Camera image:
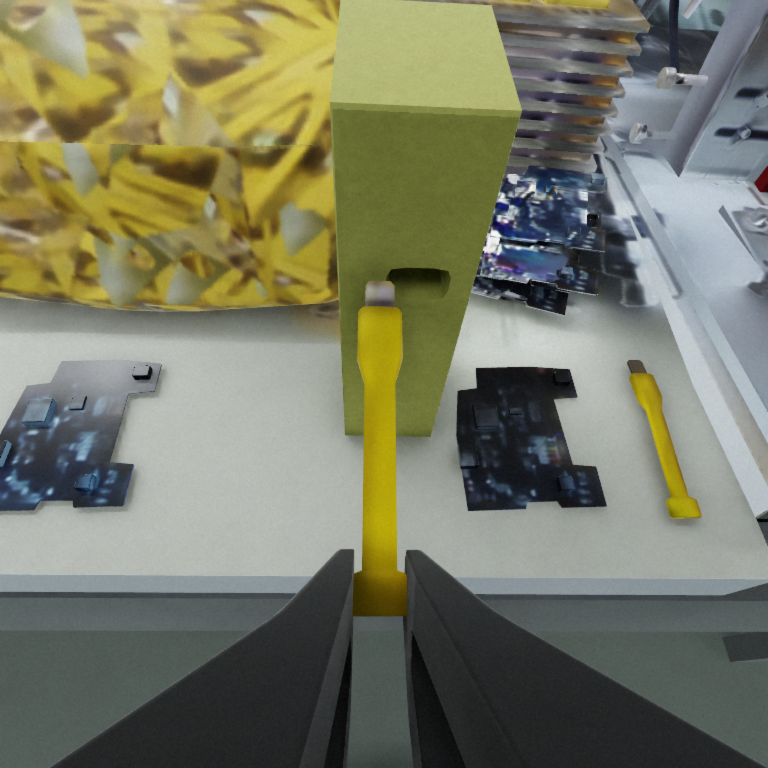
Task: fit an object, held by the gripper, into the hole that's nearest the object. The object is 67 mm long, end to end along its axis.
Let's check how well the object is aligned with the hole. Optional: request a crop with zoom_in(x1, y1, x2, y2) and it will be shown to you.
zoom_in(270, 170, 590, 490)
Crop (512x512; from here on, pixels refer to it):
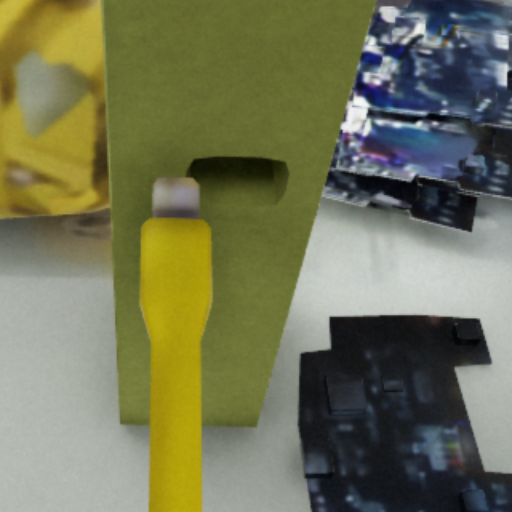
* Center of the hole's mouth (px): [236, 182]
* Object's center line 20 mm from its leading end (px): [175, 313]
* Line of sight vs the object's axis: 57.6 deg
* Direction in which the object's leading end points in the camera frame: [0.00, -0.94, 0.35]
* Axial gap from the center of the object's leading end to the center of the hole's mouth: 6 mm
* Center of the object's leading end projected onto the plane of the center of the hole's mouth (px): [176, 148]
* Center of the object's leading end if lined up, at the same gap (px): [238, 213]
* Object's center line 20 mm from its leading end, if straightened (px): [176, 297]
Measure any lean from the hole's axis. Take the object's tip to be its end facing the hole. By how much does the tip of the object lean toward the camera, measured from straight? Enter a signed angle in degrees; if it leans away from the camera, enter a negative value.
12.0°
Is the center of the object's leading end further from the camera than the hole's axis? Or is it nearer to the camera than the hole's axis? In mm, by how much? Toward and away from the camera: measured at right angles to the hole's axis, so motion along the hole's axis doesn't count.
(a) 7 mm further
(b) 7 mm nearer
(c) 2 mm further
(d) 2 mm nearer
b
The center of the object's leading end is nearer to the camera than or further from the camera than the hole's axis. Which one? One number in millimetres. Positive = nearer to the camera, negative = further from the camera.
7
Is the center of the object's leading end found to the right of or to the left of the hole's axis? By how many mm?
9 mm left
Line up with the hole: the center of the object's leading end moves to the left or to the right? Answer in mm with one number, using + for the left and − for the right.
-9
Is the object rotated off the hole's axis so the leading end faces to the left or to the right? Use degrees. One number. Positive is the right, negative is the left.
0.7
